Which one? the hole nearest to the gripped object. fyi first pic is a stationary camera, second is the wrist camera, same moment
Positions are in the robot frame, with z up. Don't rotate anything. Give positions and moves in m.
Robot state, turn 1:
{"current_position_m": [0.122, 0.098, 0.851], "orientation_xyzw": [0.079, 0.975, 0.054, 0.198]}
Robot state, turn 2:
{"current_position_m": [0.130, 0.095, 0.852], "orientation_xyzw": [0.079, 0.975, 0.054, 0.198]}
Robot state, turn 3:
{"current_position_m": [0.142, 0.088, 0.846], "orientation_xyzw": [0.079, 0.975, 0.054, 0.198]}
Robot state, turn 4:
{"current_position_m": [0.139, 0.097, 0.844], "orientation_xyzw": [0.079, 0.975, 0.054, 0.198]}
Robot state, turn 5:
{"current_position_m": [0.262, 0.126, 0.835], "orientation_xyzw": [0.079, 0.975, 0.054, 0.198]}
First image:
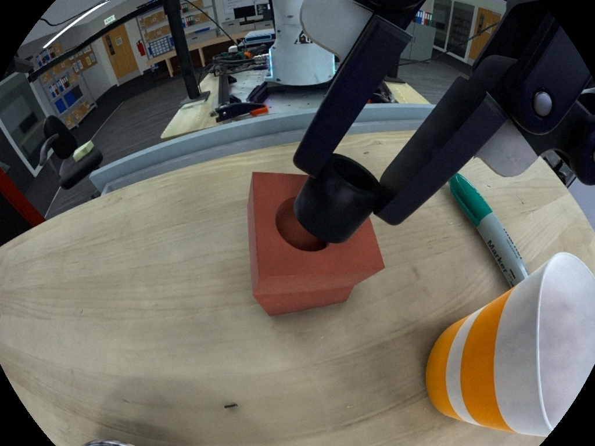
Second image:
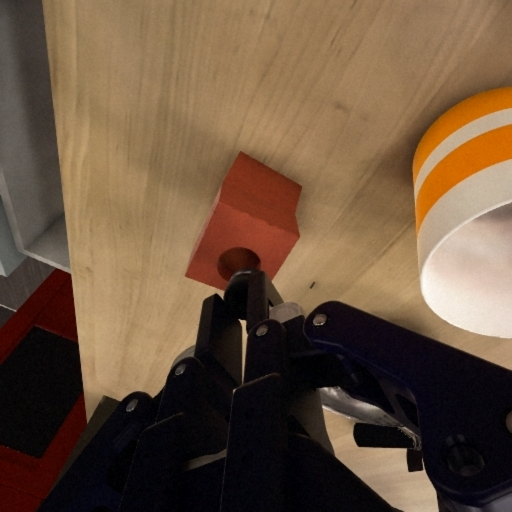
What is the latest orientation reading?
[0.079, 0.975, 0.054, 0.198]
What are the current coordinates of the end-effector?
[0.262, 0.126, 0.835]
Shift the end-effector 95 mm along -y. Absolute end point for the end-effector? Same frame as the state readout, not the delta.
[0.262, 0.031, 0.835]
